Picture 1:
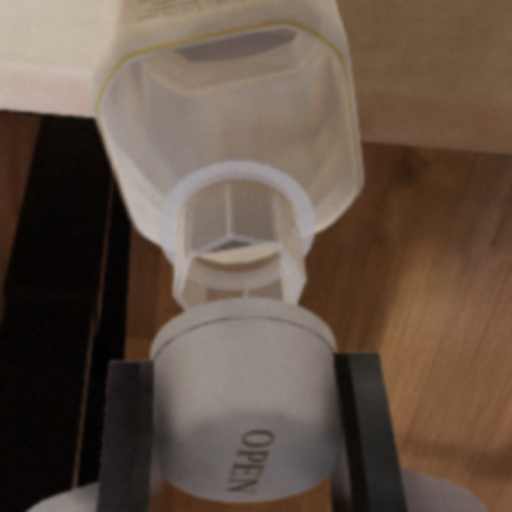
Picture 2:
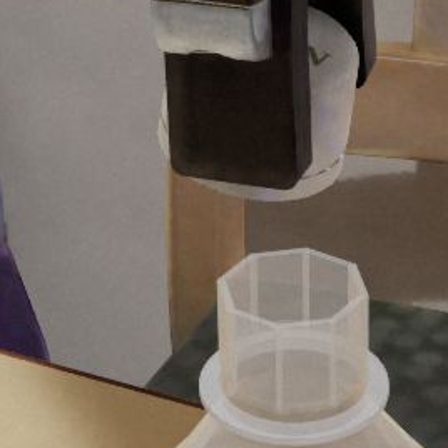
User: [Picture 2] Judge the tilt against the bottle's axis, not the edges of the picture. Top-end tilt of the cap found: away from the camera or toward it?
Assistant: The top end is tilted 3° toward the camera.
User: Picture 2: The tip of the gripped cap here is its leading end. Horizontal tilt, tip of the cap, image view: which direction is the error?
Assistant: Left
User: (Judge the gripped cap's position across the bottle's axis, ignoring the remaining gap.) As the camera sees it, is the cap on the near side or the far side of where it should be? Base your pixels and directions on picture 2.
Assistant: the far side
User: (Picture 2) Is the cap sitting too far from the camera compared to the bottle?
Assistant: Yes
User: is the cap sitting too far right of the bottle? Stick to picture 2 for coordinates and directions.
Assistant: no
